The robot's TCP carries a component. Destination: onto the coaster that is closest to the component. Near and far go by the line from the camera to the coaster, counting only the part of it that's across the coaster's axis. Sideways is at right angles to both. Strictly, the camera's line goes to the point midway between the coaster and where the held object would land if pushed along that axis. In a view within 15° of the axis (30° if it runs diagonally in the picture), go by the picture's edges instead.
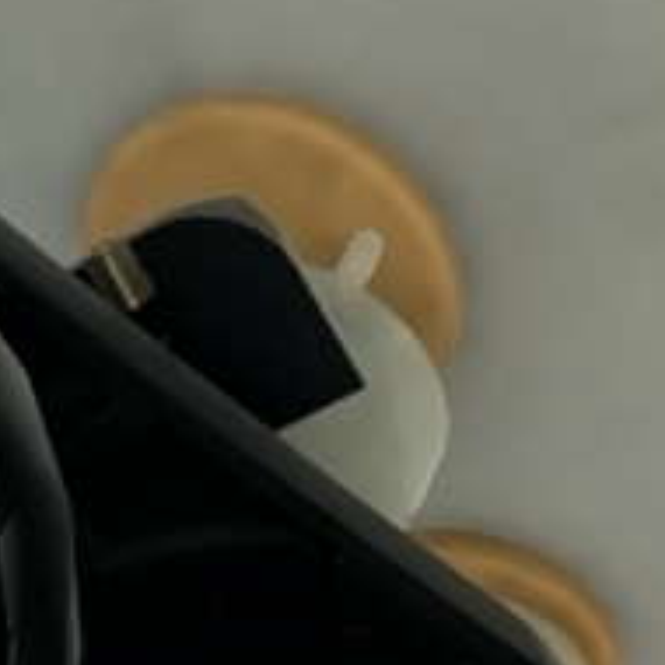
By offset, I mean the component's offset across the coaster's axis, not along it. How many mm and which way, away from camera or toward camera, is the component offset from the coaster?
1.4 mm away from the camera.
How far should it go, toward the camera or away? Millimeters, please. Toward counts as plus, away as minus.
+1.4 mm
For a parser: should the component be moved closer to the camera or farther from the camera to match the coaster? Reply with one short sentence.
It should be moved closer to the camera.
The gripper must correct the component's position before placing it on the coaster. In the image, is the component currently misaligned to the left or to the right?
To the right
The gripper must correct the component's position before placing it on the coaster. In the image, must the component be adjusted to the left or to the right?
To the left
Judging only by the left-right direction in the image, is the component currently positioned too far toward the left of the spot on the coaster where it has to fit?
No
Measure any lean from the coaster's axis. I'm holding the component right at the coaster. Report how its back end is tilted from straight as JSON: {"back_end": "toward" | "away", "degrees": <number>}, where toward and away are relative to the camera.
{"back_end": "toward", "degrees": 2}
